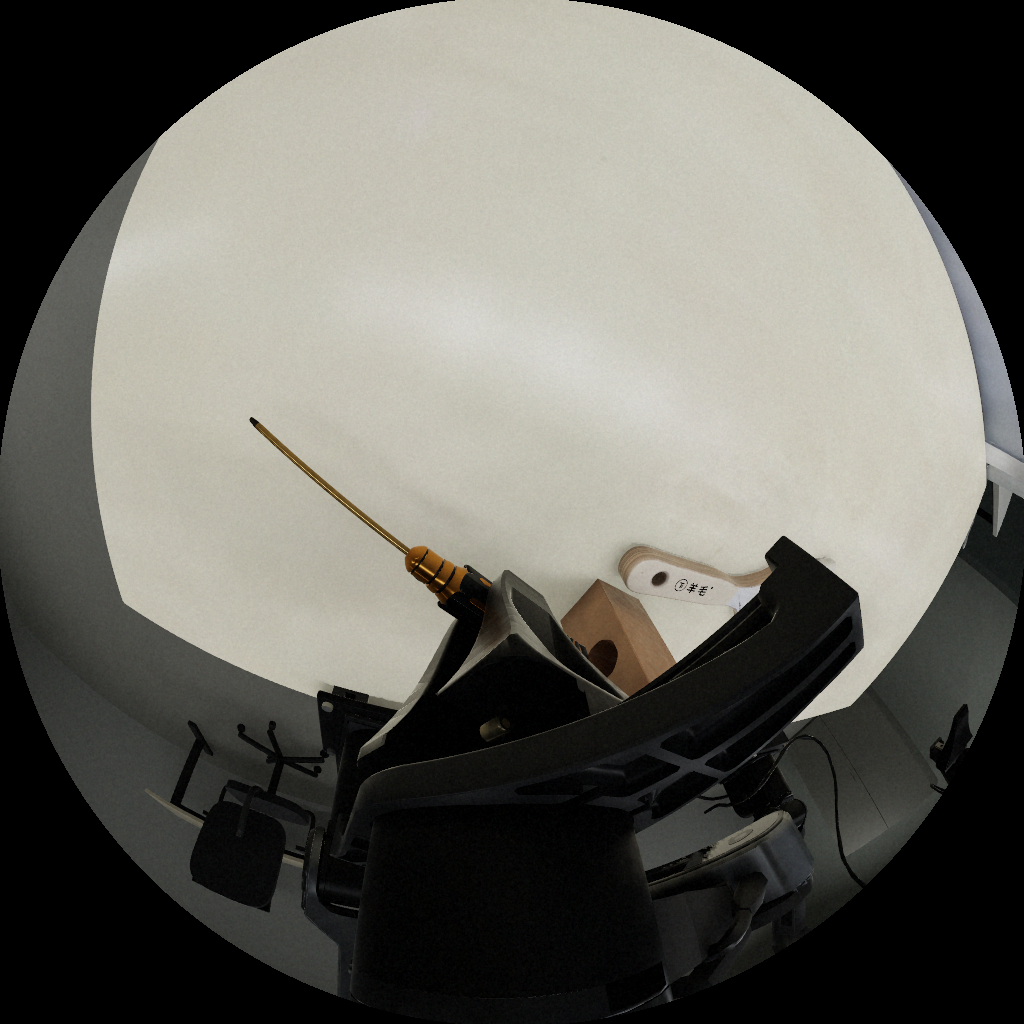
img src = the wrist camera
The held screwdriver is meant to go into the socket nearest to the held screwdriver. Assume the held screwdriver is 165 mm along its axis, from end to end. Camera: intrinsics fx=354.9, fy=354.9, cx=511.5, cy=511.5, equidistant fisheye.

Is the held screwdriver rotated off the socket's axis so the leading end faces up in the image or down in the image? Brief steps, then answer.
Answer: Leading end at [572, 664]
50 mm back along its center line: [485, 607]
If it were straight, that would be at [473, 628]
The difference has a component of 23.7 px up in the image
At about 2.58 px/mm, that's 23.7 / 2.58 = 9.2 mm
Its back end leans asin(9.2 / 50) = 11° that way, so its leading end points down in the image
=> Down
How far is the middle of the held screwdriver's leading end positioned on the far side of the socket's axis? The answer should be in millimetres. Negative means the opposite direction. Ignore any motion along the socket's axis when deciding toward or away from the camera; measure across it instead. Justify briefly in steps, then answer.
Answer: Leading end at [572, 664], socket at [600, 660]
Gap along the axis ≈ 28.6 mm
Pushed straight in, it lands at [616, 678]
Its miss has a component of 20.7 px toward the camera
Scale that way ≈ 1.32 px/mm
Offset = 20.7 / 1.32 = 15.7 mm
=> -15.7
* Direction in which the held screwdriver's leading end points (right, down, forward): [0.74, 0.62, 0.26]
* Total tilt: 11°
